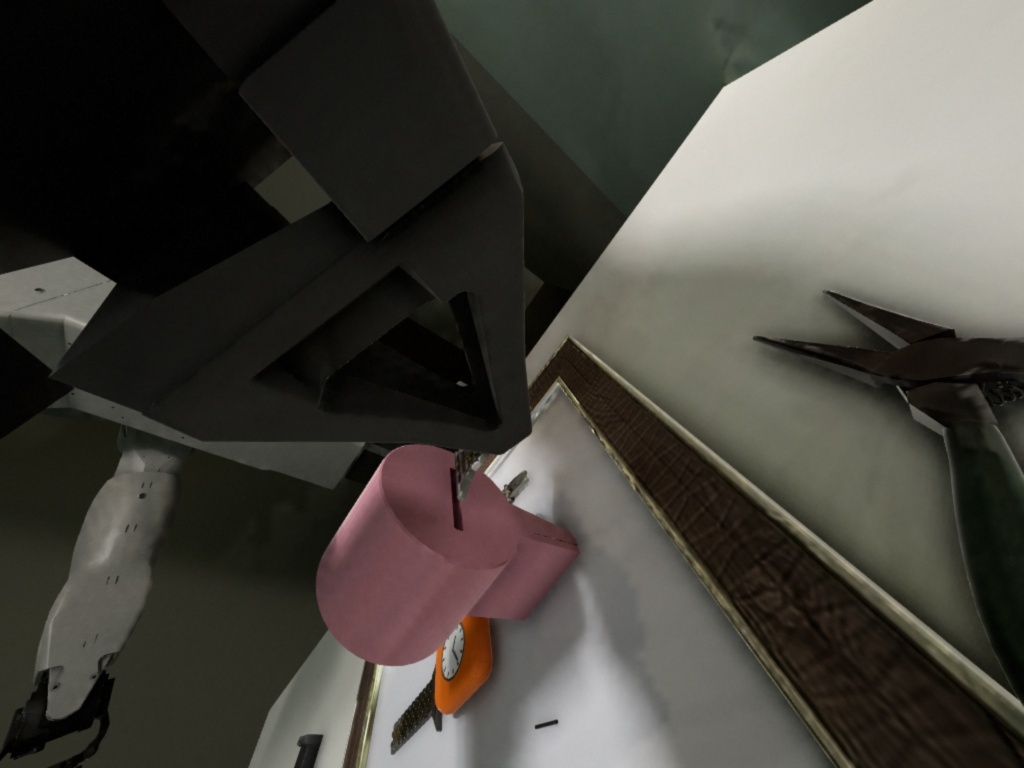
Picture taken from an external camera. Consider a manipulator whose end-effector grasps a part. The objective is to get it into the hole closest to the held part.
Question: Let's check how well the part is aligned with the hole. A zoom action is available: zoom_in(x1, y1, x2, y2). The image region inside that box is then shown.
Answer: zoom_in(390, 400, 550, 560)
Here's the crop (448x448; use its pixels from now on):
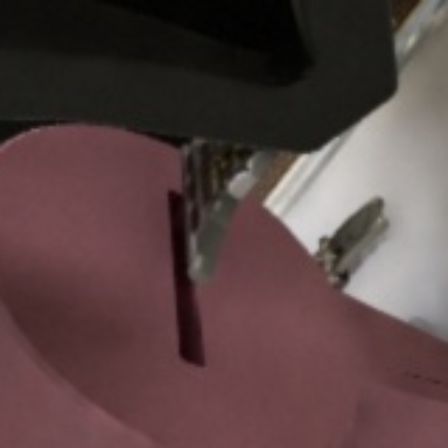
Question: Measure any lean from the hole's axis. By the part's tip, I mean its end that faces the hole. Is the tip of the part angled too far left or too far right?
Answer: Too far left
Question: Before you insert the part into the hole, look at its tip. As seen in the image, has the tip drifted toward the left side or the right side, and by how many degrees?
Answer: The left side, 5 degrees
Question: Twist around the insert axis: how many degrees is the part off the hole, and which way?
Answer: 6°, clockwise
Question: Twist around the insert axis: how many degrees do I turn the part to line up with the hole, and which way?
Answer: 6°, counterclockwise
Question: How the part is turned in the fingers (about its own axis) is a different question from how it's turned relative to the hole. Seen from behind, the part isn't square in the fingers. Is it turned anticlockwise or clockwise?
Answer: clockwise
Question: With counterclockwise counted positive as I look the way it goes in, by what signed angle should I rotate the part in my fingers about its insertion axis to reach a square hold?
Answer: 19°
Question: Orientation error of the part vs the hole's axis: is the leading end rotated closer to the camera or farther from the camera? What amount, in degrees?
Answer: Closer, 7°
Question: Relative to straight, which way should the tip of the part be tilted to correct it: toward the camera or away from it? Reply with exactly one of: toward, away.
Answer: away
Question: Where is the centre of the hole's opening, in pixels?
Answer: [184, 267]
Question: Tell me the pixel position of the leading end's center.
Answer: [189, 209]
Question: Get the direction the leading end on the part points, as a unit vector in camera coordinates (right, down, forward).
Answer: [-0.64, 0.76, 0.05]
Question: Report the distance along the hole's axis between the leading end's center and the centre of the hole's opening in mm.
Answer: 7 mm
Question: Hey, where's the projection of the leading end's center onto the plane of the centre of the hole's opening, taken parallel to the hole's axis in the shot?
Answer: [162, 248]
